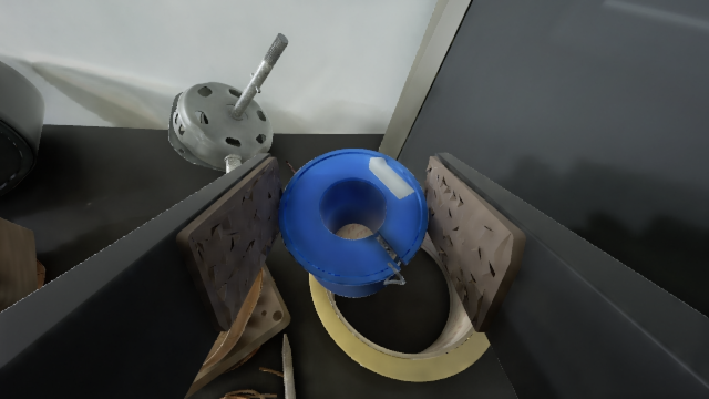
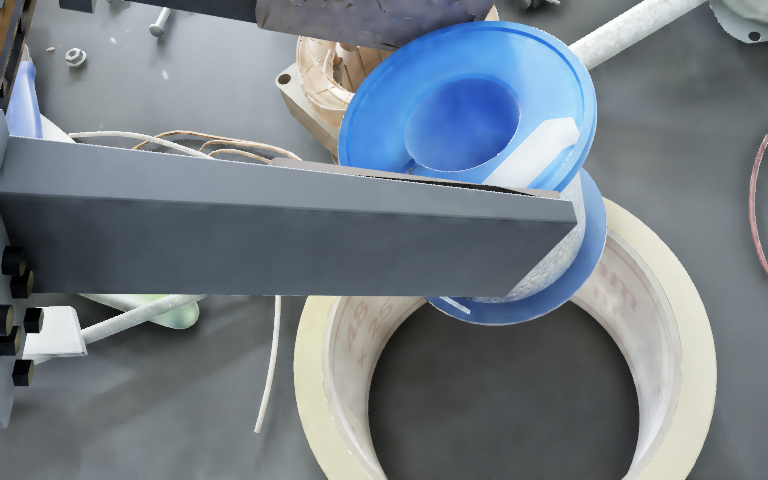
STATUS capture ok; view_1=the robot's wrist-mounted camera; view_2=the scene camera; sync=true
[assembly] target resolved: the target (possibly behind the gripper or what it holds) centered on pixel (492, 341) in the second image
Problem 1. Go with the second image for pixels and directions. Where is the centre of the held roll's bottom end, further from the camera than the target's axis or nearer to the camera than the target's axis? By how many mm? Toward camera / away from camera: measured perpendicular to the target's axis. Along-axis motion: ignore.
further, 25.5 mm
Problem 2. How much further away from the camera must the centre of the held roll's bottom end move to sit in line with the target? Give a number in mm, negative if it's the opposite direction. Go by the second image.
-25.5
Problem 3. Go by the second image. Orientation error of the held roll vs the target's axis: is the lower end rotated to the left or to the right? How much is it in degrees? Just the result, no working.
right, 8°
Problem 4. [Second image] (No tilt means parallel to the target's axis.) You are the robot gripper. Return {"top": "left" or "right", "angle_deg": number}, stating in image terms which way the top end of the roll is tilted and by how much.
{"top": "left", "angle_deg": 8}
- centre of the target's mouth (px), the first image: (402, 261)
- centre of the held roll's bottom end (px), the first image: (354, 244)
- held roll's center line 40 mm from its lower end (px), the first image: (353, 211)
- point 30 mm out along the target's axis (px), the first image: (414, 235)
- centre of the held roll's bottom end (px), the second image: (499, 230)
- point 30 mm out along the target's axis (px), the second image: (485, 287)
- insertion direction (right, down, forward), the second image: [0.18, 0.49, 0.85]
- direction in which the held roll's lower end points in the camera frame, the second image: [0.32, 0.46, 0.83]
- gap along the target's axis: 8.1 mm
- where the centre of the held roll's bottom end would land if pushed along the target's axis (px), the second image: (500, 246)
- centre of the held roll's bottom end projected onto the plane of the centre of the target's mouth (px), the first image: (354, 250)
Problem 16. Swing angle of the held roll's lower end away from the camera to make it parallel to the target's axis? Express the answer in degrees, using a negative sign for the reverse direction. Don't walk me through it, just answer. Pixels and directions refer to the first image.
-8
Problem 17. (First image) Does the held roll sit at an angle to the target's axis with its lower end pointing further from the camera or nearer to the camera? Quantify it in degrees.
further, 8°
